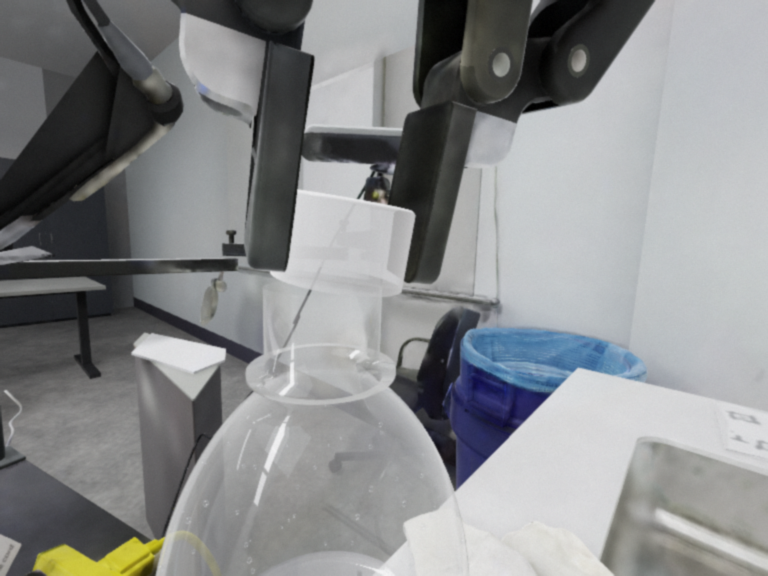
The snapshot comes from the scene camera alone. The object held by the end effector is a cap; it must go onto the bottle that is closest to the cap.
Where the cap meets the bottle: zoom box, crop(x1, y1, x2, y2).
crop(240, 140, 530, 430)
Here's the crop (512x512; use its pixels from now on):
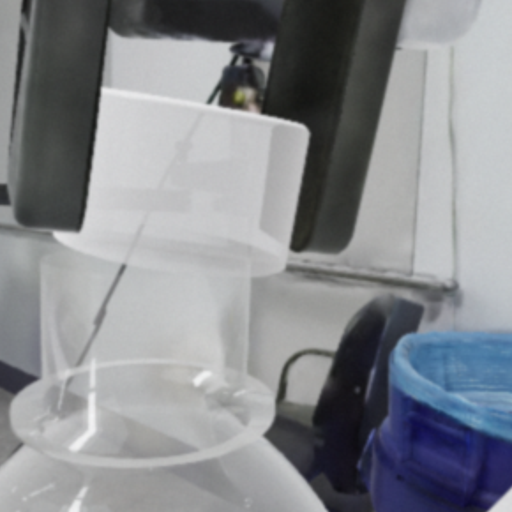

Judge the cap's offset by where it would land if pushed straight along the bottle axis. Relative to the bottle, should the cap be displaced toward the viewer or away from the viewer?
Toward the viewer

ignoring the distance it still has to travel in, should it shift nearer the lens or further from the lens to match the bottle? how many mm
nearer the lens, 3 mm

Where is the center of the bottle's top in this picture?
(147, 393)

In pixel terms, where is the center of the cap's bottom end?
(172, 246)

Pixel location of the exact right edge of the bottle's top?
(274, 390)

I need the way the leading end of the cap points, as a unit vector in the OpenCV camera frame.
[-0.17, 0.97, 0.19]

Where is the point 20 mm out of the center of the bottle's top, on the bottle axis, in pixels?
(148, 238)

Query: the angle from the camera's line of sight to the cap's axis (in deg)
79

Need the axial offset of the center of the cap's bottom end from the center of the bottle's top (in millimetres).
19

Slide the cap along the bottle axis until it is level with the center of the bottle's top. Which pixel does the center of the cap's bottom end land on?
(170, 385)

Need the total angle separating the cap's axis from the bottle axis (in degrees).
8
